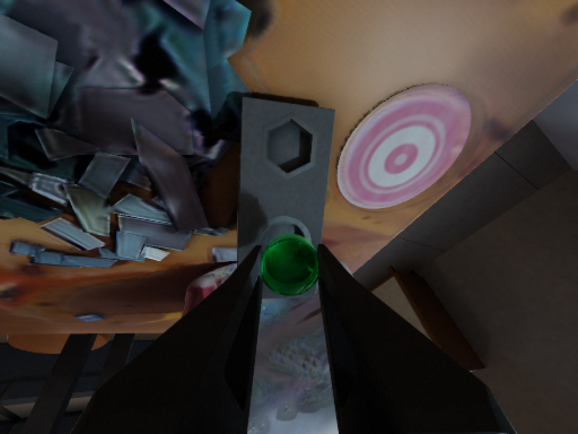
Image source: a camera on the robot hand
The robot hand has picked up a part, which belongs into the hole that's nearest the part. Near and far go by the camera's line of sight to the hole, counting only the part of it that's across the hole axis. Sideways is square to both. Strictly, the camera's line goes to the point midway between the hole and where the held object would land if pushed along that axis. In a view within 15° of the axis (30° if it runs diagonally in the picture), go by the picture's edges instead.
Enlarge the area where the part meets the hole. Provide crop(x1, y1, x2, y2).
crop(220, 190, 340, 310)
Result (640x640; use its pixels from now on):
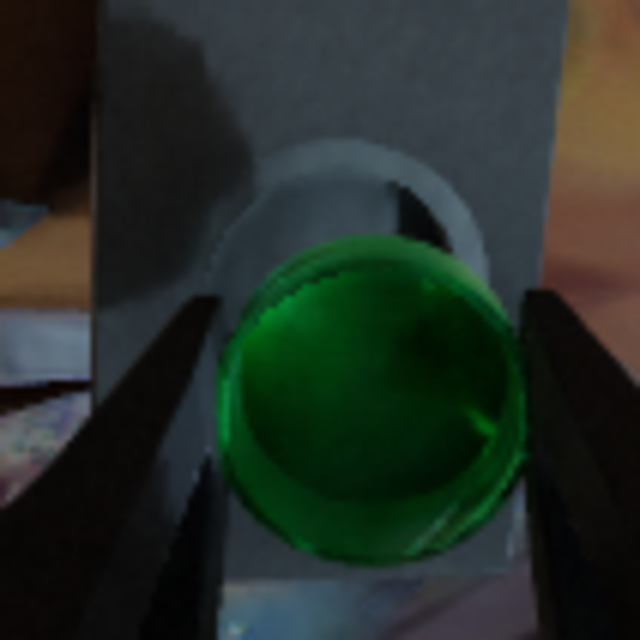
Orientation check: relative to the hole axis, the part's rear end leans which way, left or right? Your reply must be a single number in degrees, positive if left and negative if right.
8
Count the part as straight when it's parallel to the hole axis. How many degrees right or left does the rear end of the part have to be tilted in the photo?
8° right.
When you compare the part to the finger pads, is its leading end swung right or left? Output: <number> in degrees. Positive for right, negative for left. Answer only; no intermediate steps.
0
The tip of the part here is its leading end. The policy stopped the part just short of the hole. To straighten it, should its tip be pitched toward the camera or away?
Its tip should be pitched toward the camera.
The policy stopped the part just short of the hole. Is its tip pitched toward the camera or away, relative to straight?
Its tip is pitched away from the camera.
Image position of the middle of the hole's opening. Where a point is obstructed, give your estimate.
[334, 295]
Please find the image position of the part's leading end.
[373, 374]
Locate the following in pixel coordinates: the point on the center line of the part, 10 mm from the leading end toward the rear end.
[373, 413]
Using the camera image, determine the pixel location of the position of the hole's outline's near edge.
[281, 182]
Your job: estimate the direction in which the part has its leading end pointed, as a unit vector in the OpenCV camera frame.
[0.00, -0.16, 0.99]
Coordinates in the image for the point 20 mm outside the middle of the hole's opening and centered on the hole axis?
[364, 360]
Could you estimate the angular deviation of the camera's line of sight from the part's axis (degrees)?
21°
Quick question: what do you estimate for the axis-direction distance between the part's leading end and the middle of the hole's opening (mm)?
23.1 mm
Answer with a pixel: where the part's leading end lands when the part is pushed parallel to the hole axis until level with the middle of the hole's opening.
[337, 296]
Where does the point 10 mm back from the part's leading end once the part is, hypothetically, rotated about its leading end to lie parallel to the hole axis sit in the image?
[393, 417]
